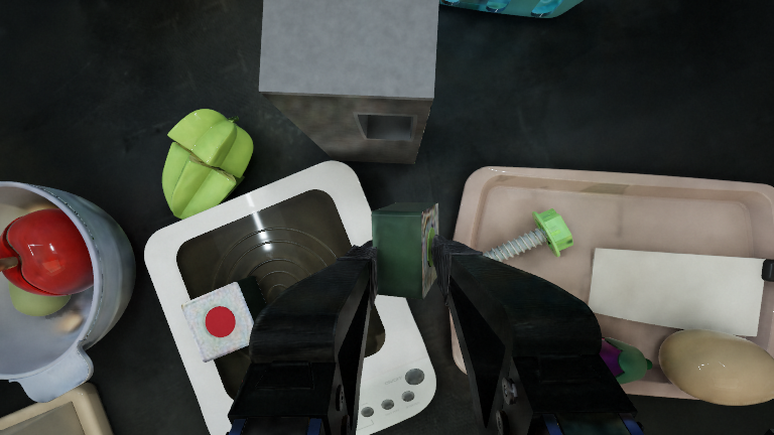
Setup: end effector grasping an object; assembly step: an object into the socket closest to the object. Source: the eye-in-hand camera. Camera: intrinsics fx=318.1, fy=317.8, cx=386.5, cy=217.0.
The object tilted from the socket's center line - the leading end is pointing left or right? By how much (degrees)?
5 degrees left

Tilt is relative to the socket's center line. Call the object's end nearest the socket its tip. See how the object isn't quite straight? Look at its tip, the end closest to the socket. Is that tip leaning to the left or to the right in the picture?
Left

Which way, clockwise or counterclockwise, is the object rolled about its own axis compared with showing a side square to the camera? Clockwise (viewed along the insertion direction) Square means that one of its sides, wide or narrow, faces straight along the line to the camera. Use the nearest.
Counterclockwise

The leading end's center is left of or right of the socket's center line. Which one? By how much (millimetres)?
11.6 mm right

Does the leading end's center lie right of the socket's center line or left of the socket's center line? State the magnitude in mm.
11.6 mm right

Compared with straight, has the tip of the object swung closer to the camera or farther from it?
closer

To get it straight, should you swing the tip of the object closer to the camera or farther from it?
farther

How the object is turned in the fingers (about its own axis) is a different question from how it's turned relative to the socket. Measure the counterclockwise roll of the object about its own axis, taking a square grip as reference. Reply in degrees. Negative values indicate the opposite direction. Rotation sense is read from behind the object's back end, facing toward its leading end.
18

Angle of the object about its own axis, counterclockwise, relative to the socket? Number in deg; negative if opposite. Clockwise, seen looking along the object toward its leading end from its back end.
17

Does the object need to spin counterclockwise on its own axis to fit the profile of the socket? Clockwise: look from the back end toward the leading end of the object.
No
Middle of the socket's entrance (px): [386, 128]
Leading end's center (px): [407, 206]
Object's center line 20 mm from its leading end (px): [408, 248]
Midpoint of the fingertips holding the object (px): [405, 245]
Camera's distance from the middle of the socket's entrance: 15.3 cm
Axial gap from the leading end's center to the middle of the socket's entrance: 35.4 mm
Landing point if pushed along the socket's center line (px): [411, 130]
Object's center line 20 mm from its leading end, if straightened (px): [405, 249]
